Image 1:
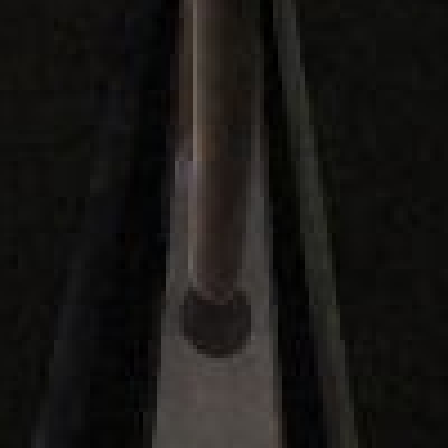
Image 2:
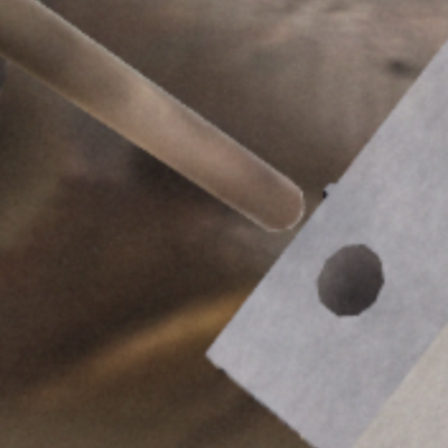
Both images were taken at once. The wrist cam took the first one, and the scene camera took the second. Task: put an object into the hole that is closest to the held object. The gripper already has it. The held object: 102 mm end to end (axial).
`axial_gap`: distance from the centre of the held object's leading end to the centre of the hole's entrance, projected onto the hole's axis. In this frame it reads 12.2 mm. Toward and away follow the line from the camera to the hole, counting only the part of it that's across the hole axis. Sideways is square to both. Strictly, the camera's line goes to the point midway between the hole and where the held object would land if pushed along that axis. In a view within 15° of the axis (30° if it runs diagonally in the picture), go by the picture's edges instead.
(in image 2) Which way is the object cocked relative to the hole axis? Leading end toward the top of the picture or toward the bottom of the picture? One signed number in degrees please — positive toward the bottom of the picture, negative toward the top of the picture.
-1

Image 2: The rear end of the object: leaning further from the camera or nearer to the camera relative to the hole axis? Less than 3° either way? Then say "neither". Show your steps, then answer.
Leading end at (291, 213)
30 mm back along its center line: (110, 93)
If it were straight, that would be at (117, 88)
The difference has a component of 2.3 px further from the camera
At about 8.95 px/mm, that's 2.3 / 8.95 = 0.3 mm
Its rear end leans asin(0.3 / 30) = 1° that way, so its leading end points nearer to the camera
Final answer: neither

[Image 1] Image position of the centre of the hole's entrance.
(216, 318)

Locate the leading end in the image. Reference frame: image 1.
(216, 283)

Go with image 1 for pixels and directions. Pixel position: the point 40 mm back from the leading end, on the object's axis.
(213, 45)

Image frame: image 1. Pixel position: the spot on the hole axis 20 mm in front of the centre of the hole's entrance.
(212, 222)

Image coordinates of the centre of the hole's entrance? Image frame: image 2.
(350, 281)

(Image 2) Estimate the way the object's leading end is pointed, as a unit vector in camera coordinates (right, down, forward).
[0.52, 0.37, 0.77]

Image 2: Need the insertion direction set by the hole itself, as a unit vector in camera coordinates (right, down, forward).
[0.50, 0.39, 0.77]

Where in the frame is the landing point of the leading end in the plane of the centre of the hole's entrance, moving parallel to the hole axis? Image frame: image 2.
(358, 261)

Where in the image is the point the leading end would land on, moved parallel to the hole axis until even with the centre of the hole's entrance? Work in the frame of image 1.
(219, 339)

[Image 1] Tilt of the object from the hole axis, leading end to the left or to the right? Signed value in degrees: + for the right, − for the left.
-1
